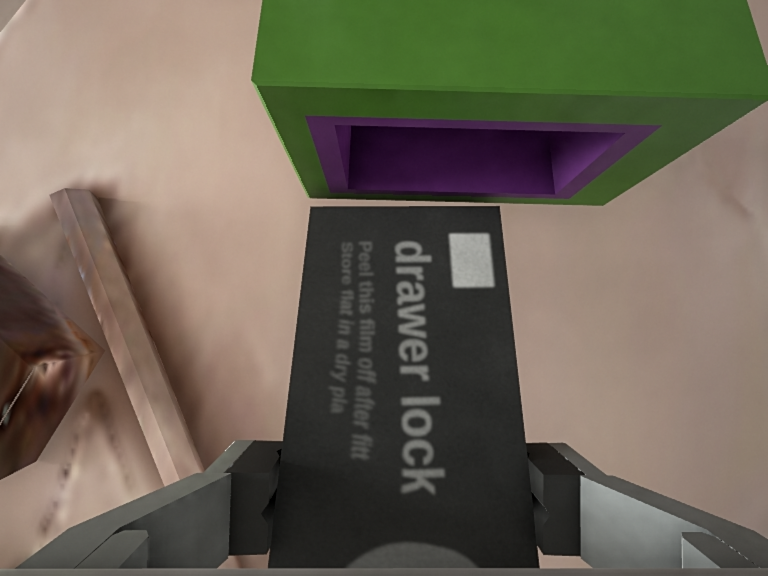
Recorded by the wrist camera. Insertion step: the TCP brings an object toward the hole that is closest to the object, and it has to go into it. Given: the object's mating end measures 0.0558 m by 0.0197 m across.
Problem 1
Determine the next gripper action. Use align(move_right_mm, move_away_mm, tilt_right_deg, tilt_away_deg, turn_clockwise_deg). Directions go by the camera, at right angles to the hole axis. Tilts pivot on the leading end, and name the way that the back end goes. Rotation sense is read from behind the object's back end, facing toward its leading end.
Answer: align(16.9, -18.2, 0, -2, -1)
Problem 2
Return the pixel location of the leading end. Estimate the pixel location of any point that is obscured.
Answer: (402, 218)
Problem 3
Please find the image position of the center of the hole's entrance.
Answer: (463, 165)
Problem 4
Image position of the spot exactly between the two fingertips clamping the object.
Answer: (400, 464)
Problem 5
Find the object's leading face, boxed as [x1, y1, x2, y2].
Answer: [310, 201, 500, 231]
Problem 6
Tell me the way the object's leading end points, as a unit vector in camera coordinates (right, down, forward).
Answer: [0.01, -0.98, 0.18]
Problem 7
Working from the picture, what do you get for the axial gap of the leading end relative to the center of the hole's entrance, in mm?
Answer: 4.5
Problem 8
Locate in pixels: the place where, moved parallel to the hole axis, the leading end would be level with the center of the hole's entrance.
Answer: (402, 205)
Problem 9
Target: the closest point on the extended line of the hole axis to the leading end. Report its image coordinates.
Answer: (464, 181)
